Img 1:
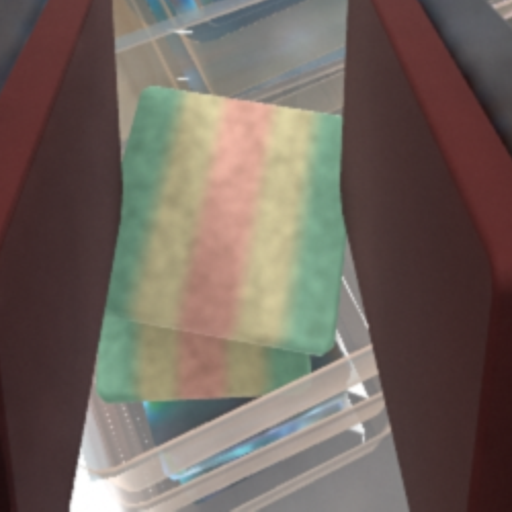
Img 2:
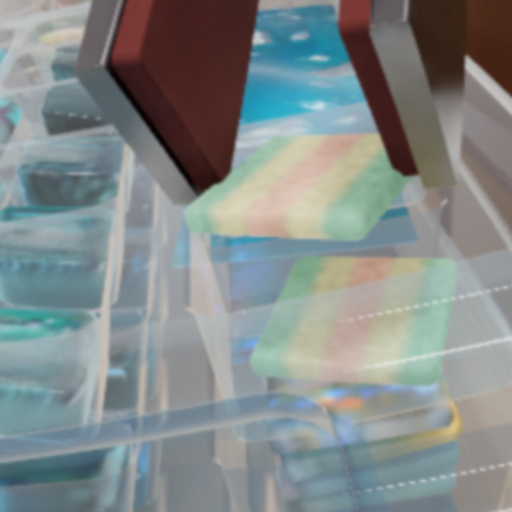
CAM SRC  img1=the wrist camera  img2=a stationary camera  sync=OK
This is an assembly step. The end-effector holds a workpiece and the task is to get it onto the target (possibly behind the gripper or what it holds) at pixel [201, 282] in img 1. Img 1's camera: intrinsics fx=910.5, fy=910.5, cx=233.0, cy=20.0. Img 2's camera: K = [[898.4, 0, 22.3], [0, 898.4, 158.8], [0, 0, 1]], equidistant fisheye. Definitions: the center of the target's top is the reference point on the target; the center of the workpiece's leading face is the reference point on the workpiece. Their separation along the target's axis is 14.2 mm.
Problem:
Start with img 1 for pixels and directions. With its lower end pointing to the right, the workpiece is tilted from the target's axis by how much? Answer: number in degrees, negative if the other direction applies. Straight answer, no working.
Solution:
-4
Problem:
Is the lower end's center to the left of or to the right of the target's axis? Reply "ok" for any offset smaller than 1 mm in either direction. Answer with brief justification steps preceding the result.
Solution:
Lower end at [229, 217], target at [201, 282]
Gap along the axis ≈ 14.2 mm
Pushed straight on, it lands at [239, 281]
Its miss has a component of 37.4 px to the right
Scale that way ≈ 9.86 px/mm
Offset = 37.4 / 9.86 = 3.8 mm
Answer: Right
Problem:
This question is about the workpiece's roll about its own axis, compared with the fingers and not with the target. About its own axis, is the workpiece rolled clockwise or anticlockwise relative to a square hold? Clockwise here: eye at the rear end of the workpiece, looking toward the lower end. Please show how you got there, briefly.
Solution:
Across its lower end, its midline runs from [117, 197] to [344, 236]
Square in the fingers, that would run from [113, 218] to [344, 215]
So it's rolled about 11° clockwise
Answer: Clockwise
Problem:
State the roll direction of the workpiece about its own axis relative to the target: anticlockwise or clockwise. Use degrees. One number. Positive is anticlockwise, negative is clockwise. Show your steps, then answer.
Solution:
Across its lower end, its midline runs from [117, 197] to [344, 236]
Matched to the target, that would run from [113, 219] to [344, 214]
So it's rolled about 12° clockwise
Answer: -12
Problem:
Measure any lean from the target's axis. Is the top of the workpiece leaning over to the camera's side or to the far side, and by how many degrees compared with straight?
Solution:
To the camera's side, 5 degrees.
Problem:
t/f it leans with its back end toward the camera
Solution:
true
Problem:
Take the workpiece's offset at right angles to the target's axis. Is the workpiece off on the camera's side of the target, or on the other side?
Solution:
the camera's side
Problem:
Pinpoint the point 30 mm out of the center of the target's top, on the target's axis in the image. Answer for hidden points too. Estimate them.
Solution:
[164, 123]
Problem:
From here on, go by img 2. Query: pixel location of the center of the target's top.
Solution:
[360, 305]
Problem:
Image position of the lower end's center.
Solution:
[314, 194]
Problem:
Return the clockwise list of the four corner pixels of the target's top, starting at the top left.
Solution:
[296, 253], [459, 255], [438, 369], [246, 358]
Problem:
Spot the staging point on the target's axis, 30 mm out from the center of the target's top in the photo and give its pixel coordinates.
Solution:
[330, 53]
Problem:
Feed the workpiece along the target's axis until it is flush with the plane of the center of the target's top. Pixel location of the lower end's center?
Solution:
[327, 303]
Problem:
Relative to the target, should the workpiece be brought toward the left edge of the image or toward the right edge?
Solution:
It should be brought toward the right edge.
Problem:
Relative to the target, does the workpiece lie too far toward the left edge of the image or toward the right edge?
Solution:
It lies too far toward the left edge.
